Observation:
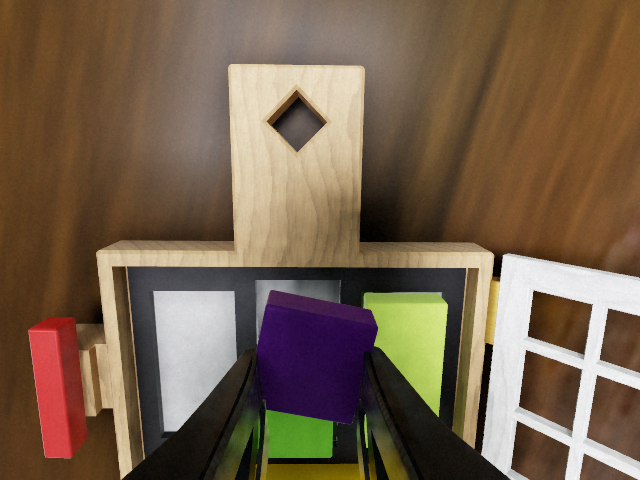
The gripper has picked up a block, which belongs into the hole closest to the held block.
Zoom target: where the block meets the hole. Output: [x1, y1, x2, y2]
[170, 110, 470, 410]
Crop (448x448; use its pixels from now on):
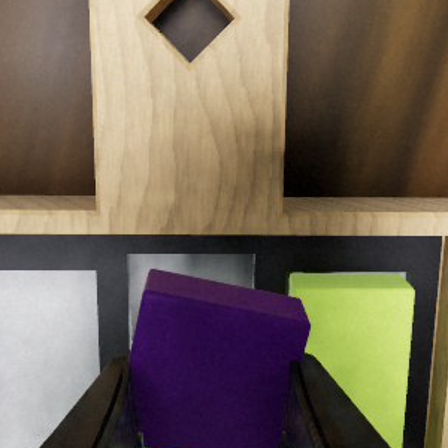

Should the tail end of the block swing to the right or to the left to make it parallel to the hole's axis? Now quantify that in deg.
left, 1°

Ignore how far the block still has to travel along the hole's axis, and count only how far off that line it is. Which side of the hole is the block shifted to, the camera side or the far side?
The camera side, 7.6 mm.

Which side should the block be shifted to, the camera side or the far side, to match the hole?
The far side, 7.6 mm.

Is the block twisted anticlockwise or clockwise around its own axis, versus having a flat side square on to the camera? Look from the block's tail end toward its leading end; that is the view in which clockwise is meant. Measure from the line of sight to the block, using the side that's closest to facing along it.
clockwise

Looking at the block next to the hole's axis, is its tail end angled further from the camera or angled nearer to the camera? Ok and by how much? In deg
further, 1°

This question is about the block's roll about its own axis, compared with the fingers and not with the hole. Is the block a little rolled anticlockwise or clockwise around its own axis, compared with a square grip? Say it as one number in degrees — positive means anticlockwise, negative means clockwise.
-13

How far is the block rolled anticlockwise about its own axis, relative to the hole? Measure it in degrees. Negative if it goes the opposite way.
-12

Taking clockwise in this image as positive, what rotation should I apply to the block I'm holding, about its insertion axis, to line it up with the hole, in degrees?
-12°

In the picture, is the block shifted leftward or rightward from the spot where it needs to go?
It's shifted rightward.

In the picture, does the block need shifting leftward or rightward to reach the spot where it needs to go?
It needs shifting leftward.

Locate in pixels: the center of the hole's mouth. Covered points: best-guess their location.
(191, 313)

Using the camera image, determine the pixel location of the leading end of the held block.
(209, 352)

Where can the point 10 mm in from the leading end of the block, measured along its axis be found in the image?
(210, 381)

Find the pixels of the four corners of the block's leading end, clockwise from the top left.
(149, 266), (302, 297), (265, 431), (120, 405)

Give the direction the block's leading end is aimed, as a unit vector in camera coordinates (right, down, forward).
[-0.03, -0.22, 0.98]

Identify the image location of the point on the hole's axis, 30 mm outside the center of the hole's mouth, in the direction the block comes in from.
(185, 377)

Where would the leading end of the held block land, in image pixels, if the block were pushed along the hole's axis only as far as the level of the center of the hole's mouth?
(210, 284)
